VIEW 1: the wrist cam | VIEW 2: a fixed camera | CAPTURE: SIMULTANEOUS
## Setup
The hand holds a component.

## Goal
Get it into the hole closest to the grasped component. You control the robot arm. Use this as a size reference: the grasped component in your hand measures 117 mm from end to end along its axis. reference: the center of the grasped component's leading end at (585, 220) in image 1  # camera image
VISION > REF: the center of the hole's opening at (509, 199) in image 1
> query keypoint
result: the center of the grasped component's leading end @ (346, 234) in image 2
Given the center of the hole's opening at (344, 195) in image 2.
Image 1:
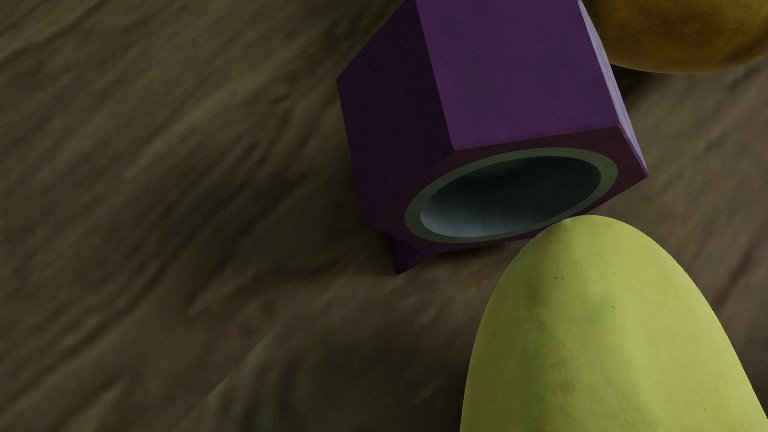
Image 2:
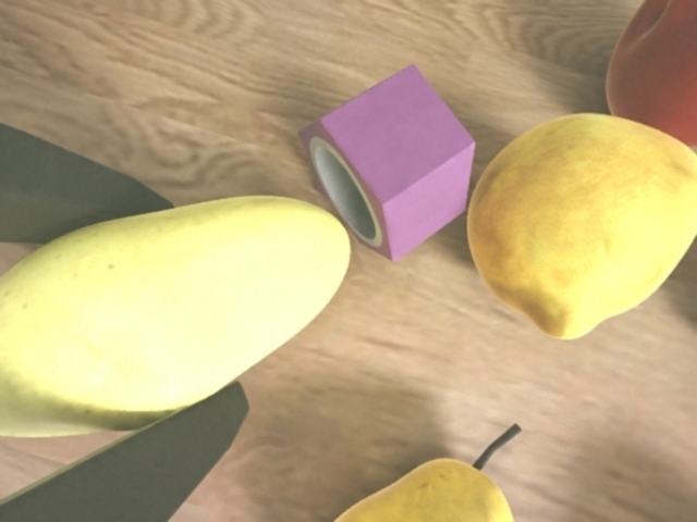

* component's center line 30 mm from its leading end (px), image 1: (598, 376)
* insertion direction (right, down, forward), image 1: [-0.19, -0.90, 0.38]
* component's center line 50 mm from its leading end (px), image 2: (200, 293)
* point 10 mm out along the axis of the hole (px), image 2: (321, 211)
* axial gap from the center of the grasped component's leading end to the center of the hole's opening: 8.2 mm
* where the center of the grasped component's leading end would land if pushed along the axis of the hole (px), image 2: (366, 221)
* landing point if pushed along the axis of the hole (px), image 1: (573, 182)
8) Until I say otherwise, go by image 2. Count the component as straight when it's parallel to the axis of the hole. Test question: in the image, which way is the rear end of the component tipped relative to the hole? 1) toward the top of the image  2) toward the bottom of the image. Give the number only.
1
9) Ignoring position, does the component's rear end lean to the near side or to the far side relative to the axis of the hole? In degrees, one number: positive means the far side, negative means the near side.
2.4
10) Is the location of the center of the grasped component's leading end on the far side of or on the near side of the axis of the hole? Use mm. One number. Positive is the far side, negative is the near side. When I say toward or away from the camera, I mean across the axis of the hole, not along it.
-5.7
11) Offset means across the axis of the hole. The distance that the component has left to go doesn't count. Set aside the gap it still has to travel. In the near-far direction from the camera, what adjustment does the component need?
Move it farther from the camera.
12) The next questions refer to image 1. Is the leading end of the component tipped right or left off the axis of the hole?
right
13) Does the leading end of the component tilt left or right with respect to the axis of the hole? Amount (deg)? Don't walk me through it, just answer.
right, 11.6°
